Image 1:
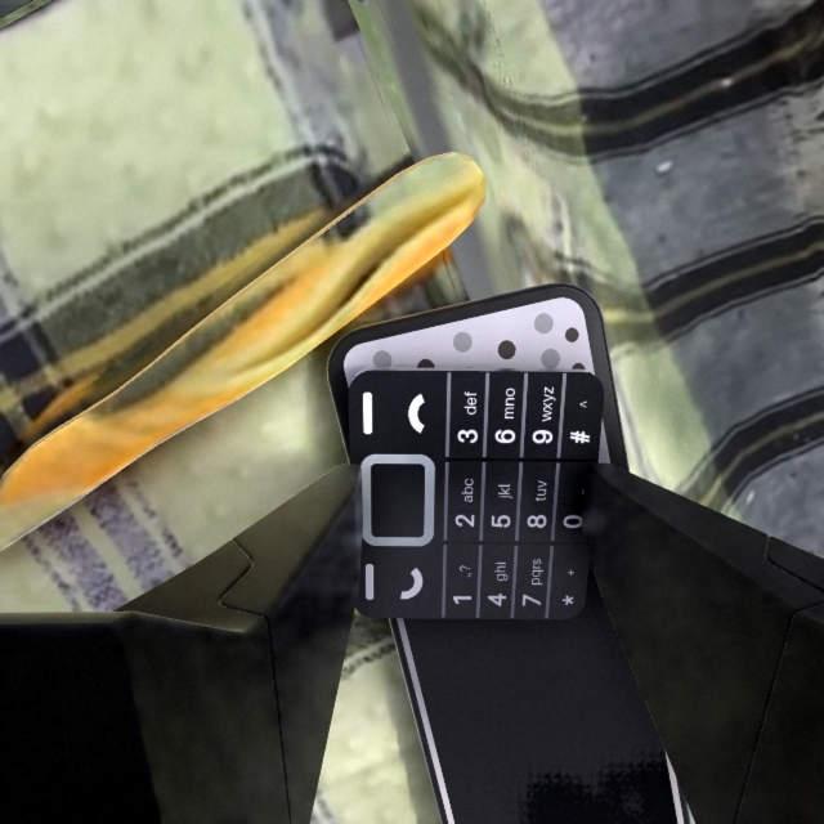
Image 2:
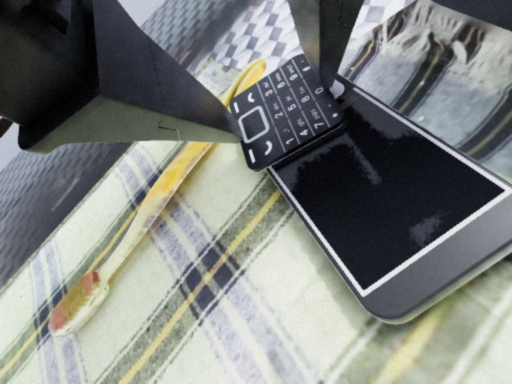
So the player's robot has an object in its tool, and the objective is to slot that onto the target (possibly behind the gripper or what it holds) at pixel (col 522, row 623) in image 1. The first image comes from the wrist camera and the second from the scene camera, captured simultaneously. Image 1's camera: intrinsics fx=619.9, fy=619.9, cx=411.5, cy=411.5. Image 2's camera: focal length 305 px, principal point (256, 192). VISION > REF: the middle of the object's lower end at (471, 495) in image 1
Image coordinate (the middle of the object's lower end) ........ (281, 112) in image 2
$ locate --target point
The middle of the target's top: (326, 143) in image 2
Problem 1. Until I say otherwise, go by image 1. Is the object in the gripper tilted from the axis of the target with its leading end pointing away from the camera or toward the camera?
Toward
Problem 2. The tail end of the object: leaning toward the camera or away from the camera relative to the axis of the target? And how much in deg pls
Away, 5 deg
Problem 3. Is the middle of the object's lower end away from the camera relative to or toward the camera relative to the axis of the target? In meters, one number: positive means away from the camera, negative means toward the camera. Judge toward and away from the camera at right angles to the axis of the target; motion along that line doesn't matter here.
-0.0280
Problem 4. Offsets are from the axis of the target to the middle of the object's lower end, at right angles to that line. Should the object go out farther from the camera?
Yes
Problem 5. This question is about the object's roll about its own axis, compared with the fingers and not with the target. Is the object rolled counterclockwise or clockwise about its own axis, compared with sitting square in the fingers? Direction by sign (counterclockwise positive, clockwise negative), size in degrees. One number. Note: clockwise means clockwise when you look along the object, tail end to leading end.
-1
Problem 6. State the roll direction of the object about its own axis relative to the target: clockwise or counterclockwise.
Clockwise
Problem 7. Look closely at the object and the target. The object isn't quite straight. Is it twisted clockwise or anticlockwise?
clockwise
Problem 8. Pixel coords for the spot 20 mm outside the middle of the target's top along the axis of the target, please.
(543, 689)
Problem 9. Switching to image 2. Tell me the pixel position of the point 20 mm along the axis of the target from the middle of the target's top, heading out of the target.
(306, 107)
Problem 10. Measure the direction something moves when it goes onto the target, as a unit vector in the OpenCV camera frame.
[0.51, 0.47, 0.73]
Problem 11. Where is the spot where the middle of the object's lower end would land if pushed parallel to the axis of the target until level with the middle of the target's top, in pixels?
(284, 116)
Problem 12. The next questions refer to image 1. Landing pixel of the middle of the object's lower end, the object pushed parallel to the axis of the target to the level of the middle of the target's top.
(469, 490)
